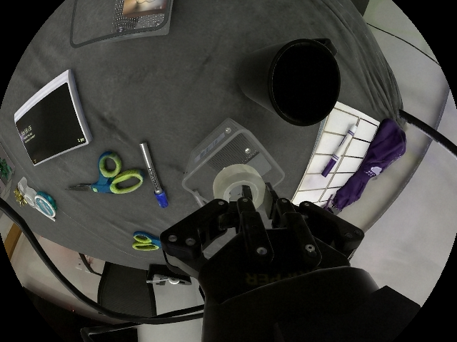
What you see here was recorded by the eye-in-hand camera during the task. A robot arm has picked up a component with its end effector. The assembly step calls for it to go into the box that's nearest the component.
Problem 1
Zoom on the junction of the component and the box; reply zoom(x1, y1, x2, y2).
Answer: zoom(150, 20, 350, 220)
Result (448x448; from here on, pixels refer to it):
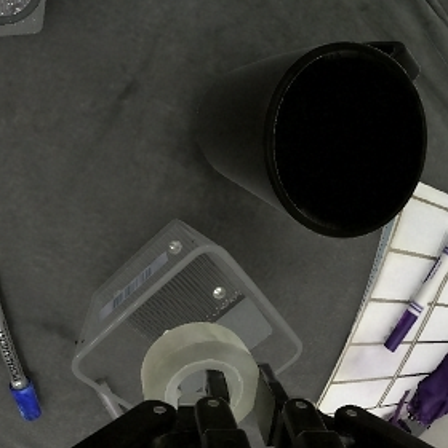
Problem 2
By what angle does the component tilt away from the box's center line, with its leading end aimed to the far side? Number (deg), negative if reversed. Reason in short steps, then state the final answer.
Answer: Leading end at (198, 370)
10 mm back along its center line: (202, 382)
If it were straight, that would be at (203, 384)
The difference has a component of 2.6 px to the near side
At about 1.49 px/mm, that's 2.6 / 1.49 = 1.7 mm
Its rear end leans asin(1.7 / 10) = 10° that way, so its leading end points to the far side
=> 10
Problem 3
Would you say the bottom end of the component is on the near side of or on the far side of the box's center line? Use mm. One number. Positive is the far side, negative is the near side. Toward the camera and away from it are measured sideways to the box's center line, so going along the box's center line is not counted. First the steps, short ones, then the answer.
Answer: Leading end at (198, 370), box at (196, 360)
Gap along the axis ≈ 19.7 mm
Pushed straight in, it lands at (189, 346)
Its miss has a component of 15.5 px to the near side
Scale that way ≈ 1.41 px/mm
Offset = 15.5 / 1.41 = 11.0 mm
=> -11.0
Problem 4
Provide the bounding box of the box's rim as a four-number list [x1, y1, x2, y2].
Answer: [71, 244, 302, 437]
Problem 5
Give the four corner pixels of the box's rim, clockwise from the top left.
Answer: (71, 368), (210, 244), (302, 351), (185, 437)
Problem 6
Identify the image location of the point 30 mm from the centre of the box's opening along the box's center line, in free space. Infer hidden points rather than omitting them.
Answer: (210, 399)
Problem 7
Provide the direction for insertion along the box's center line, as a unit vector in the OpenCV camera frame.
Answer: [-0.19, -0.59, 0.79]
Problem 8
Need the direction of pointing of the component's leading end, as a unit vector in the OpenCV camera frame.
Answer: [-0.14, -0.45, 0.88]
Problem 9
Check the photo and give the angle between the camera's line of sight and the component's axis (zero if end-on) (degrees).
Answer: 34°
